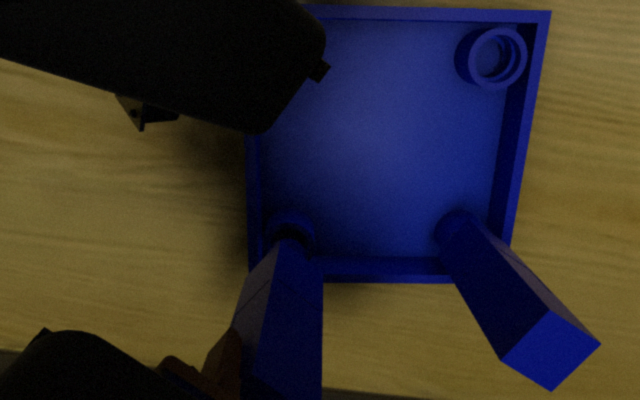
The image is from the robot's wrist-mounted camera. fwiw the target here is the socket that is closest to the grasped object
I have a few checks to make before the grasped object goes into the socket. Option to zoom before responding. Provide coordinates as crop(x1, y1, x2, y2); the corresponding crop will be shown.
crop(220, 240, 370, 390)
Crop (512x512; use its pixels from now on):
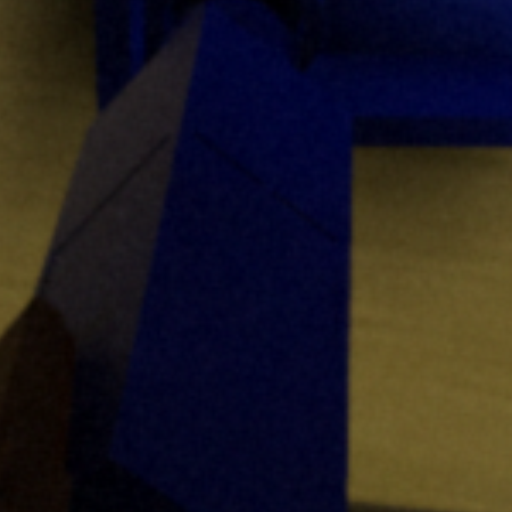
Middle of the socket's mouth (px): [233, 23]
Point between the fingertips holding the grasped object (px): [151, 447]
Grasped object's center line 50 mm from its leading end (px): [204, 211]
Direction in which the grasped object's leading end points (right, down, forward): [0.01, -0.35, 0.94]
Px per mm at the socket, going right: 5.7
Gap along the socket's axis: 10.0 mm
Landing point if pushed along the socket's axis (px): [234, 22]
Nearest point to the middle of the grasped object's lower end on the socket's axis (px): [231, 48]
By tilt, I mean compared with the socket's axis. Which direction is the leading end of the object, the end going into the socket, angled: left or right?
right
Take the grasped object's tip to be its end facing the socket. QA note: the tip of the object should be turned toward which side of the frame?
Left
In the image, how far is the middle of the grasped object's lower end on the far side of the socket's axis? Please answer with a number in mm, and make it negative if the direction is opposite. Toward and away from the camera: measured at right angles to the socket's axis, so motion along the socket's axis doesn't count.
-0.2
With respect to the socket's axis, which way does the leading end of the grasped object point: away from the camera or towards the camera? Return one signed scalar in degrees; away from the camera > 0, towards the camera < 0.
-1
